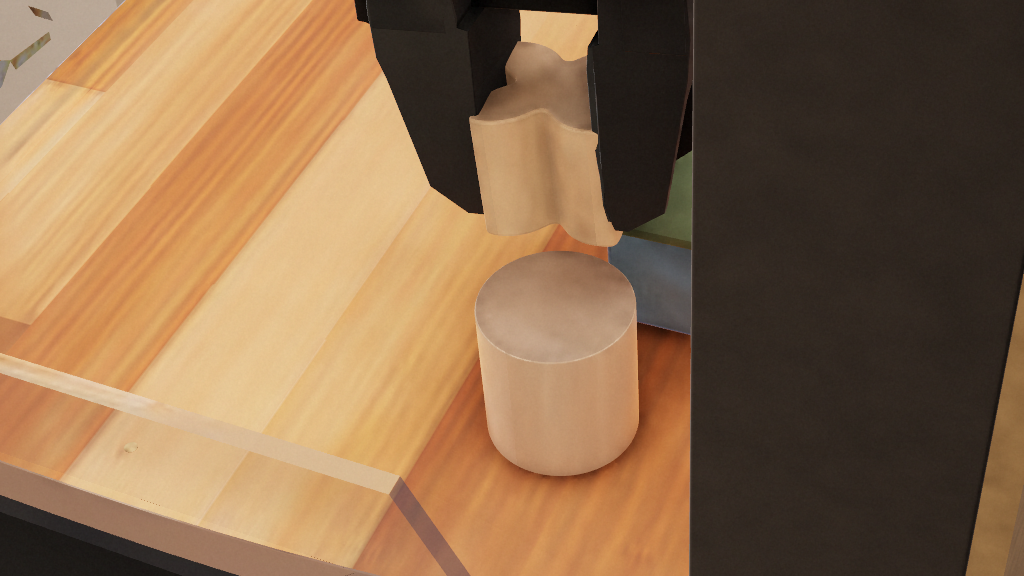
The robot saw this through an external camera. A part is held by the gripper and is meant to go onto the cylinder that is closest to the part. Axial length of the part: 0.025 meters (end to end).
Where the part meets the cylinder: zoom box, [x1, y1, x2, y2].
[330, 0, 790, 460]
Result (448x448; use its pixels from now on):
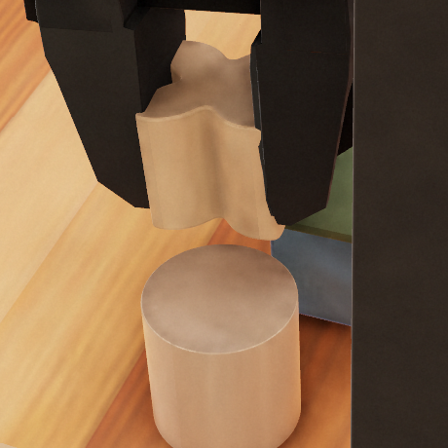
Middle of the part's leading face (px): (232, 194)
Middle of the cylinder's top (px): (219, 296)
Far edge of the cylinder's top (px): (216, 242)
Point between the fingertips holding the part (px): (229, 182)
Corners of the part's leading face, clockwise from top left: (190, 149), (313, 161), (279, 244), (149, 229)
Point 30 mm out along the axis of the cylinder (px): (210, 169)
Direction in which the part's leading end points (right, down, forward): [0.11, 0.75, 0.65]
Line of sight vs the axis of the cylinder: 46.1 degrees
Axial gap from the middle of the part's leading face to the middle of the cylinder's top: 10.2 mm
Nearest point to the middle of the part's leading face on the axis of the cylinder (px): (216, 254)
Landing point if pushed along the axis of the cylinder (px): (235, 235)

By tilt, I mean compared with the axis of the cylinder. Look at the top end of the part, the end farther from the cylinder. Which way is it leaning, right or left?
Left

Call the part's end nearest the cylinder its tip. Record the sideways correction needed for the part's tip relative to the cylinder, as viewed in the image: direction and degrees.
Left, 2.6°

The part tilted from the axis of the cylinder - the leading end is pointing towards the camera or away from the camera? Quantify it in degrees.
2.7 degrees towards

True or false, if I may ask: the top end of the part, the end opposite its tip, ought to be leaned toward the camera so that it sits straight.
True

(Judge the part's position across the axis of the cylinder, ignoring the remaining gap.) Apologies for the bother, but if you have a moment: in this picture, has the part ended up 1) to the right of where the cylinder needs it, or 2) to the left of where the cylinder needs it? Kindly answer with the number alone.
1

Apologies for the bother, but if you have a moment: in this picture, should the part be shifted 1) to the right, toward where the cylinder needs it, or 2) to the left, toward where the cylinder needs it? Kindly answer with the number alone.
2

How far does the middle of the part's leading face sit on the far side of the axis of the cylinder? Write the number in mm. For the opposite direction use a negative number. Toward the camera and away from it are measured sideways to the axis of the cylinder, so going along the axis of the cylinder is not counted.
16.1
